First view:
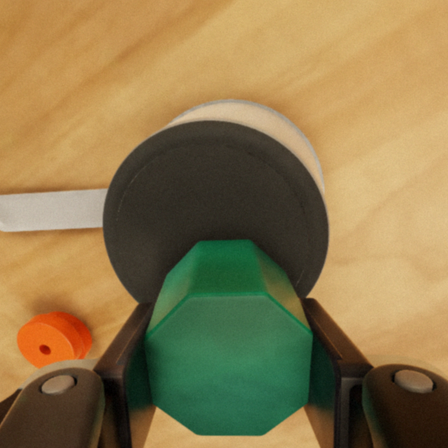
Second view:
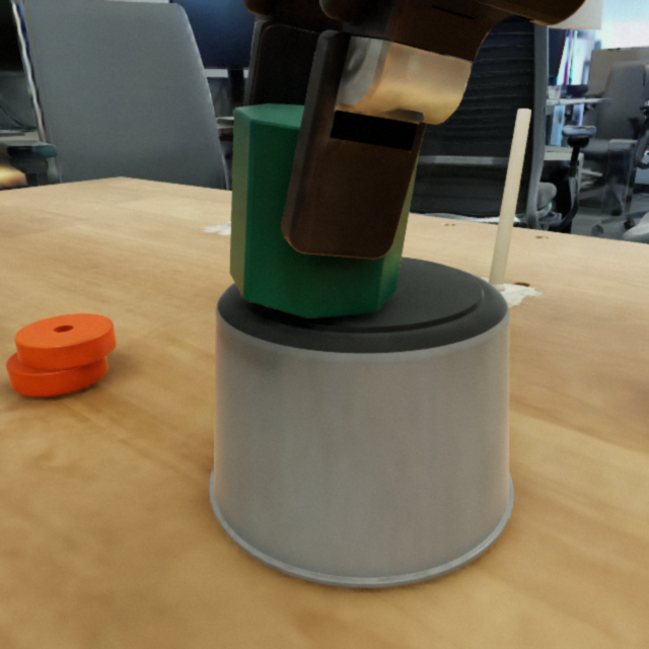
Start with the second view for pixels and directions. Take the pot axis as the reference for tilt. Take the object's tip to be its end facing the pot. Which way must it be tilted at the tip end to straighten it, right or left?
right
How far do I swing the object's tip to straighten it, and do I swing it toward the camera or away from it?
6°, toward the camera
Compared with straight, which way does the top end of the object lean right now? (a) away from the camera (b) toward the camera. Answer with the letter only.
b
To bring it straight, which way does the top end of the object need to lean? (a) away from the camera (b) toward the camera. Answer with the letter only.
a
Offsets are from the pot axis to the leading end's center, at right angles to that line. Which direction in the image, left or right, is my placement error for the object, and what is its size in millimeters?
Left, 11.9 mm
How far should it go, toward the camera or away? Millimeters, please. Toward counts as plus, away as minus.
-10.9 mm
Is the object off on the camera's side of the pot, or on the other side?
the camera's side
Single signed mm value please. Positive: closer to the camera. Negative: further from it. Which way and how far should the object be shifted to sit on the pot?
-10.9
